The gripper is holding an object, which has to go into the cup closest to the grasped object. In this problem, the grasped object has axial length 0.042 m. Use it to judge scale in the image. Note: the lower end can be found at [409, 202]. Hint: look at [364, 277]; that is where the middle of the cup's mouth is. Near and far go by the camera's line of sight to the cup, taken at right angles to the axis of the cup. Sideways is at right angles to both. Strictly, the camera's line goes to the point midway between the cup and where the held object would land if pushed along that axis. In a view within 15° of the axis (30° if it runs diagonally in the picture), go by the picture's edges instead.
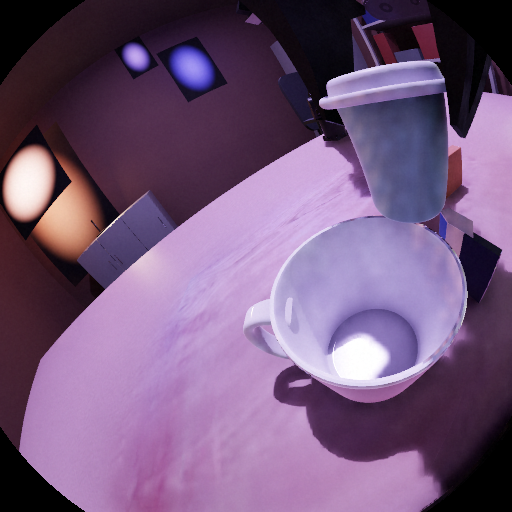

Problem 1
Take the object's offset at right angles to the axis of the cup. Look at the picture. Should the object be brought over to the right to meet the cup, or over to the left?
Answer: left
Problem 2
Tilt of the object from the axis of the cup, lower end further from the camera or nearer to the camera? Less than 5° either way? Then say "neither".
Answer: neither
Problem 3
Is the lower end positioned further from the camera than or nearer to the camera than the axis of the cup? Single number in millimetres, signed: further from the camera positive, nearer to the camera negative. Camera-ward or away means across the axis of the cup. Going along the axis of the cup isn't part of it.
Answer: 11
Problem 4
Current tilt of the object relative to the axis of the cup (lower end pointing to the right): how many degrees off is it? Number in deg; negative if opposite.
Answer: 0
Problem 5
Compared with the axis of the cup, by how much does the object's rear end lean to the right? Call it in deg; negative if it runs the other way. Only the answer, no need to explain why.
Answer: 0
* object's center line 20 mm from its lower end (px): [401, 143]
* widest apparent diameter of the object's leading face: 70 px
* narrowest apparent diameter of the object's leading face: 41 px
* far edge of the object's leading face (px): [403, 185]
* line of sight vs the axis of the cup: 40°
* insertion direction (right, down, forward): [0.46, 0.70, 0.55]
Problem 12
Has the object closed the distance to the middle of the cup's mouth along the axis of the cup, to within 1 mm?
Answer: no
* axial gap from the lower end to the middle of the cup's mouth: 22 mm
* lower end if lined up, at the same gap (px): [355, 230]
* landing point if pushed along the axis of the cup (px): [410, 251]
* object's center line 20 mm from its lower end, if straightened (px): [401, 143]
